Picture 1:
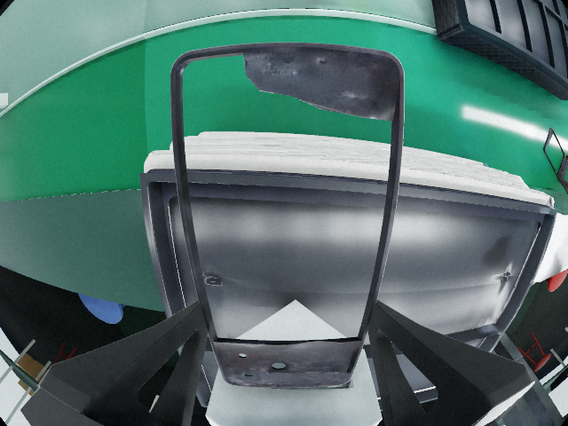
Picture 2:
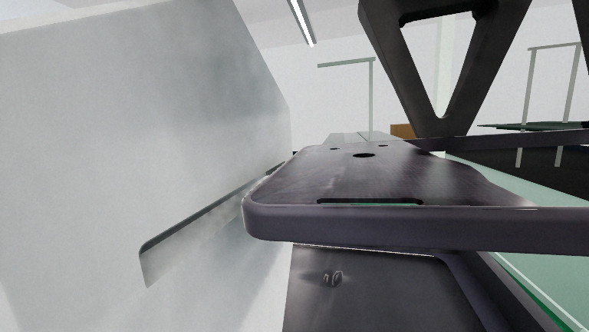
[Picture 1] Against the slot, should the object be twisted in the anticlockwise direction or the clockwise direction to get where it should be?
clockwise

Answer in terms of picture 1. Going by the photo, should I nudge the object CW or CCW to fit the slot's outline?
Nudge it 2° CW.

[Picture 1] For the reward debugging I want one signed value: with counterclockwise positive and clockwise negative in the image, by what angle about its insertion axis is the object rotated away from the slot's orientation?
2°

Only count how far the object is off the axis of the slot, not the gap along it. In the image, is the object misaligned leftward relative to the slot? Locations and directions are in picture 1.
Yes

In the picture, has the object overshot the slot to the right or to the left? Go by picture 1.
It has overshot to the left.

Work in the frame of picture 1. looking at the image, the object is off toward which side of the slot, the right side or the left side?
the left side

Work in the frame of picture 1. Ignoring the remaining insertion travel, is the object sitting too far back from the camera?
No.

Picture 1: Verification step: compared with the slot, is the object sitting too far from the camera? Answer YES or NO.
NO

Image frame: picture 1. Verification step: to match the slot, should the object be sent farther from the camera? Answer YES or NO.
YES

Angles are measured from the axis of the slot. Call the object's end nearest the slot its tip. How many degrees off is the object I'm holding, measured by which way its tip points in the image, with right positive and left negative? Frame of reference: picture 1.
3°

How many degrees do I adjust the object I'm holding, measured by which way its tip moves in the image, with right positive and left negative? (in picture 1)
-3°
